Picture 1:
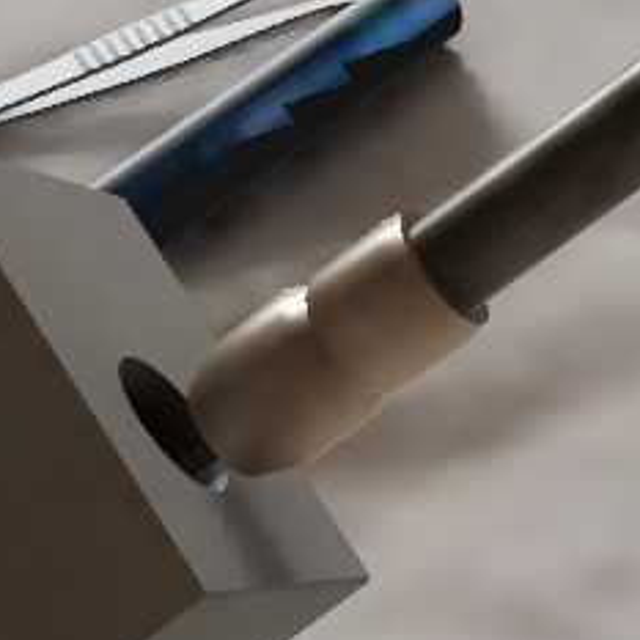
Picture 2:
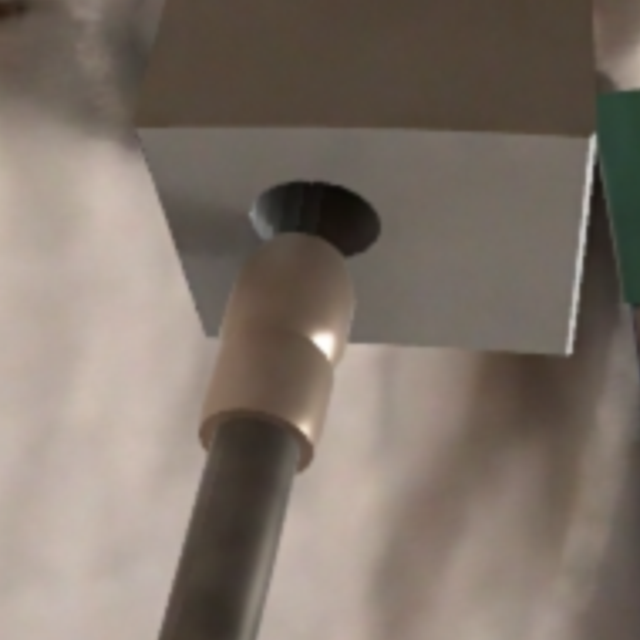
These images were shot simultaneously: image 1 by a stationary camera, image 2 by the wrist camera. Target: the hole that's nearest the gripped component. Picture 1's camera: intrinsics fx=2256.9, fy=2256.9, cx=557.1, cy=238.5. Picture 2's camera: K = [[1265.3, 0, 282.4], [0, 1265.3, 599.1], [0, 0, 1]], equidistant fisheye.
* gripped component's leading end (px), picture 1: (218, 435)
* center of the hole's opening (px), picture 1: (173, 423)
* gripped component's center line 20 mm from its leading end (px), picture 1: (393, 305)
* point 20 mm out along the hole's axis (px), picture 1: (358, 282)
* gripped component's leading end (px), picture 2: (303, 257)
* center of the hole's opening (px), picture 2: (315, 221)
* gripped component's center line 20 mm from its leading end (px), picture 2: (267, 399)
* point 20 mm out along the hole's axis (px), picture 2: (292, 381)
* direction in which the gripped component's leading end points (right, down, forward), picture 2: [0.19, -0.87, 0.46]
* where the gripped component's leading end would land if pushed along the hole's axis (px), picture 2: (304, 250)
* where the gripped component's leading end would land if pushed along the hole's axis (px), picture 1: (209, 442)
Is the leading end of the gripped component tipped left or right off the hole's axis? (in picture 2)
right
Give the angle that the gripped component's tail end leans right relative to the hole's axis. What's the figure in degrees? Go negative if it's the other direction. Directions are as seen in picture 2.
-4
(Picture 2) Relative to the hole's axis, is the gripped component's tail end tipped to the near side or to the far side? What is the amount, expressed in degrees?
near side, 7°
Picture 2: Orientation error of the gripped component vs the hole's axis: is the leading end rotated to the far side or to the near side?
far side
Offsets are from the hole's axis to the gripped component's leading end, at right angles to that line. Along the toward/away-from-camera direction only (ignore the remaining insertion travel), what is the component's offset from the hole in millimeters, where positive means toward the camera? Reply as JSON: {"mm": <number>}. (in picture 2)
{"mm": -5}
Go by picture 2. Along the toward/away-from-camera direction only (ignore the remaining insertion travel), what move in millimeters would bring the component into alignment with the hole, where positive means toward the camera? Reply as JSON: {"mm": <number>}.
{"mm": 5}
